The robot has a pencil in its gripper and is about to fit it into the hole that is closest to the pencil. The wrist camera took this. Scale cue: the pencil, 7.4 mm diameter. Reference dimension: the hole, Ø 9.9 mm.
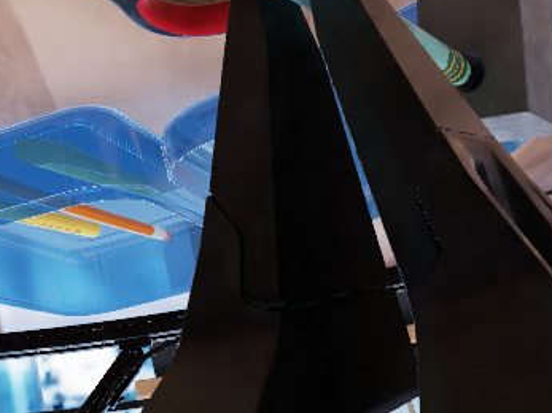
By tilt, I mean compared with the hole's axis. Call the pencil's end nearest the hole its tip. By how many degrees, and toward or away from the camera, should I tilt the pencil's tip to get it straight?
6 degrees, toward the camera.
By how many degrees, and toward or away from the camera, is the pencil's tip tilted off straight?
6 degrees, away from the camera.
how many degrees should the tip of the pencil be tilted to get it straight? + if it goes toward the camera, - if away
+6°
